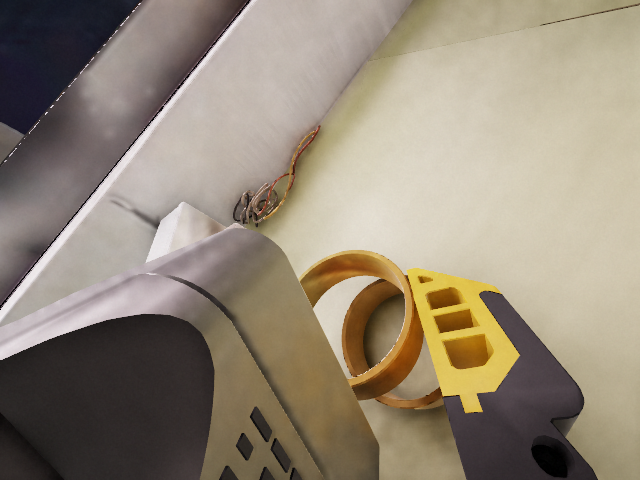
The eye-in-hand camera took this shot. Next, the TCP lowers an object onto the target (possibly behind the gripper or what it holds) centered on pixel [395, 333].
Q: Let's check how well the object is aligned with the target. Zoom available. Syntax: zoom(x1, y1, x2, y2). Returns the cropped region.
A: zoom(220, 210, 480, 470)
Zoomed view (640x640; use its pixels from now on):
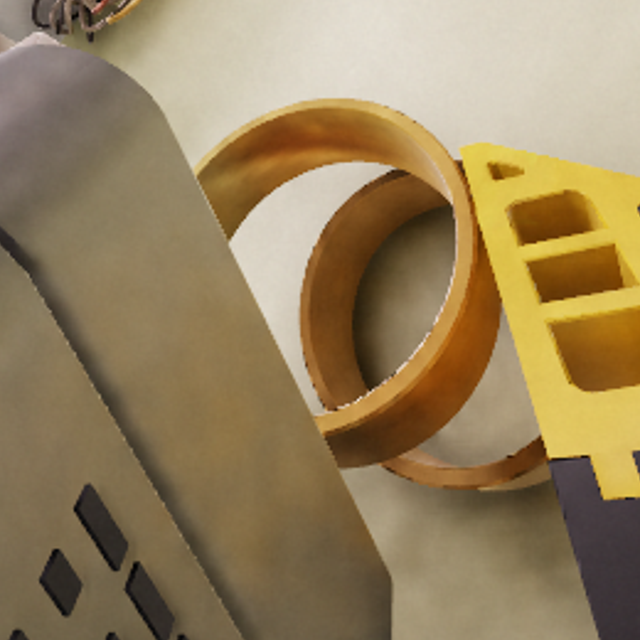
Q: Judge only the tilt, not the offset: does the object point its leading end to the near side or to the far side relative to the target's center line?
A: far side
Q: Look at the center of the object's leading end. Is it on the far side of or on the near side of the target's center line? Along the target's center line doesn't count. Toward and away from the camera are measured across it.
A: far side
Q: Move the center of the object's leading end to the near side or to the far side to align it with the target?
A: near side
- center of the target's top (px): (431, 304)
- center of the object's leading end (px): (335, 286)
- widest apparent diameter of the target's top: 335 px
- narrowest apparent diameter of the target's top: 305 px
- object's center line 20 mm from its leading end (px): (298, 247)
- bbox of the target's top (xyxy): [298, 158, 606, 489]
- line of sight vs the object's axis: 30°
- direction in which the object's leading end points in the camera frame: [0.45, 0.60, 0.66]
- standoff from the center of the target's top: 10 mm
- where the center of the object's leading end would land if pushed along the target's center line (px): (356, 297)
